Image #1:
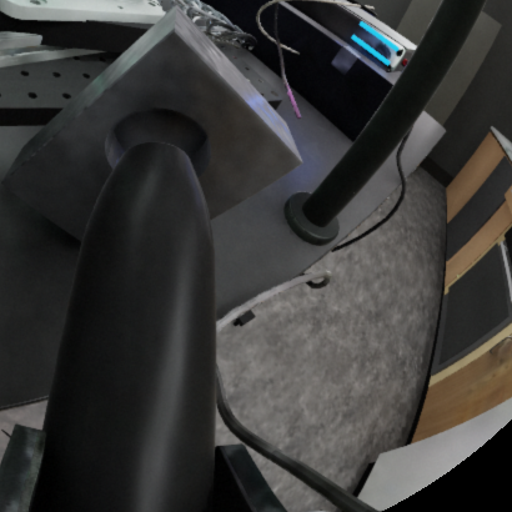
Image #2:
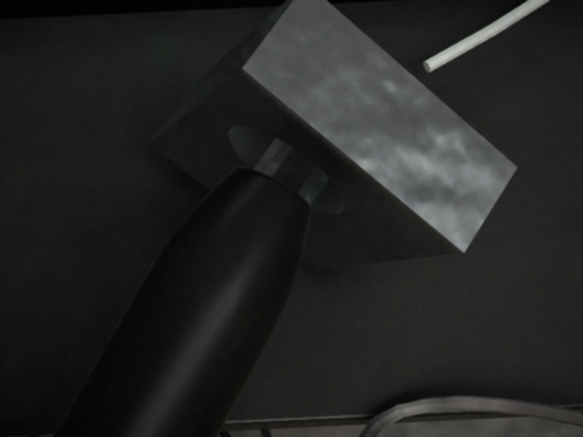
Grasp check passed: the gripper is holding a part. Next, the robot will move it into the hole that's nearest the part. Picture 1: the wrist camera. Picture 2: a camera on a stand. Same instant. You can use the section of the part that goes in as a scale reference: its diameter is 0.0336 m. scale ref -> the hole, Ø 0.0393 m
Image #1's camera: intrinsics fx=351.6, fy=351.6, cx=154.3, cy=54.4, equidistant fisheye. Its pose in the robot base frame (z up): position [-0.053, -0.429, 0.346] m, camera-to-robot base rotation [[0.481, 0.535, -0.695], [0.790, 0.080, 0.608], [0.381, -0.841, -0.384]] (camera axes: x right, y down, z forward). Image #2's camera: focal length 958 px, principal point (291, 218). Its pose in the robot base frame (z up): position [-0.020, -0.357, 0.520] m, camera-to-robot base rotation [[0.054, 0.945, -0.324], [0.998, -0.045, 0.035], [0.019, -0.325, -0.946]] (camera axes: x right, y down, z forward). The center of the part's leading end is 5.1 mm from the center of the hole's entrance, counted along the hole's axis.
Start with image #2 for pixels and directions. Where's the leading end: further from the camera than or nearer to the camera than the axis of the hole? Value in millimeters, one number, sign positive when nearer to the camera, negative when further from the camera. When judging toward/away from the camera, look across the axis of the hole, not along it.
0

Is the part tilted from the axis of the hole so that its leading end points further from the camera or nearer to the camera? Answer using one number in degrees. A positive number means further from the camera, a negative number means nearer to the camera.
-8

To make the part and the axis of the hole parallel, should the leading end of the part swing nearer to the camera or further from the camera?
further

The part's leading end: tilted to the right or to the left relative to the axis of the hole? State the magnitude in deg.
6 degrees left

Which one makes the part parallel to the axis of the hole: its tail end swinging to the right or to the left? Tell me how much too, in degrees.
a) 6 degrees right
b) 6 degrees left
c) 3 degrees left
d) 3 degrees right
b
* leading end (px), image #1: (156, 162)
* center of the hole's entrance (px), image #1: (157, 153)
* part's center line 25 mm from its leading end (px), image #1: (150, 222)
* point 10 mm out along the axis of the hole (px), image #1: (155, 171)
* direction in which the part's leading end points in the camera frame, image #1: [0.08, -0.54, 0.84]
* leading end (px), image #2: (275, 185)
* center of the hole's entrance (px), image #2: (285, 171)
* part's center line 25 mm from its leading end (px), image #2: (232, 262)
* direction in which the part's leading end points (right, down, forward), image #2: [0.48, -0.86, 0.14]
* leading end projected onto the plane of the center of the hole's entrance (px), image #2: (285, 171)
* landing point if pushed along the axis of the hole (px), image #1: (157, 153)

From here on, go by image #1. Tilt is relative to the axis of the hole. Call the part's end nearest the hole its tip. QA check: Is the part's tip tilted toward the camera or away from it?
The tip is tilted 10° toward the camera.
